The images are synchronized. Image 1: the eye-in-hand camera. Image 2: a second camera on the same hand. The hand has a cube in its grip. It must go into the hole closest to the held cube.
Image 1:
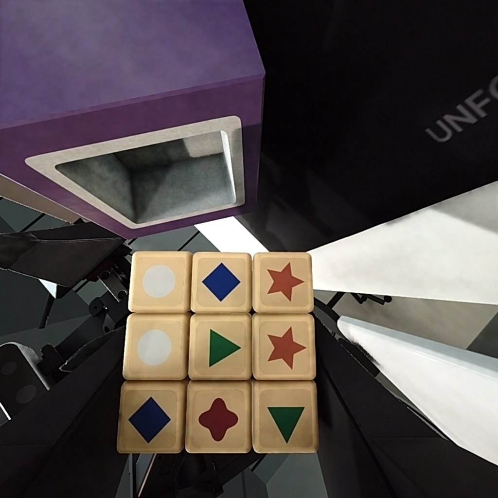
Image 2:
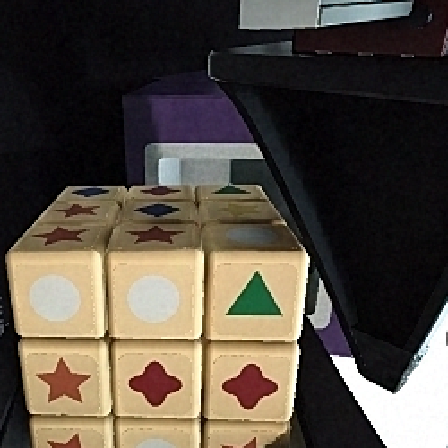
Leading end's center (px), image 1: (228, 259)
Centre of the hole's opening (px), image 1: (169, 189)
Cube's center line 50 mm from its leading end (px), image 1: (227, 383)
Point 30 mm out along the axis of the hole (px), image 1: (180, 251)
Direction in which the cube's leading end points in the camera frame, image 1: [0.00, -0.99, 0.16]
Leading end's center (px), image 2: (161, 274)
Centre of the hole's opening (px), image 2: (238, 238)
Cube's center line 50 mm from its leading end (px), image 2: (155, 363)
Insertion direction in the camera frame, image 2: [0.31, -0.43, 0.85]
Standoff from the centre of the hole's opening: 0.038 m
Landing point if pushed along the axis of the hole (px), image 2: (186, 229)
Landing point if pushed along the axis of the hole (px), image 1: (211, 183)

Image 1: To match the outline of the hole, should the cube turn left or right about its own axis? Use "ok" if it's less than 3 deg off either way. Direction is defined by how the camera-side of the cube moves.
ok

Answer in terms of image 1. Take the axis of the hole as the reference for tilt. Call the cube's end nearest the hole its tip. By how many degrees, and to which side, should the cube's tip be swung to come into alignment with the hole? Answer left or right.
12 degrees, left

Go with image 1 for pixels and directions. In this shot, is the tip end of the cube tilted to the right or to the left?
It's tilted to the right.

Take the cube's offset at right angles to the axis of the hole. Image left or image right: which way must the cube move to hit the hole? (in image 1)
Image left

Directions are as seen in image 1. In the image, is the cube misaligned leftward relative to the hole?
No

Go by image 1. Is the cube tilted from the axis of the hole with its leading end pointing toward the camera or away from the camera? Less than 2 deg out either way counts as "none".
Toward

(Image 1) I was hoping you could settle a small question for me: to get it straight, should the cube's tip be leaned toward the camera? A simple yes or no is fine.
No
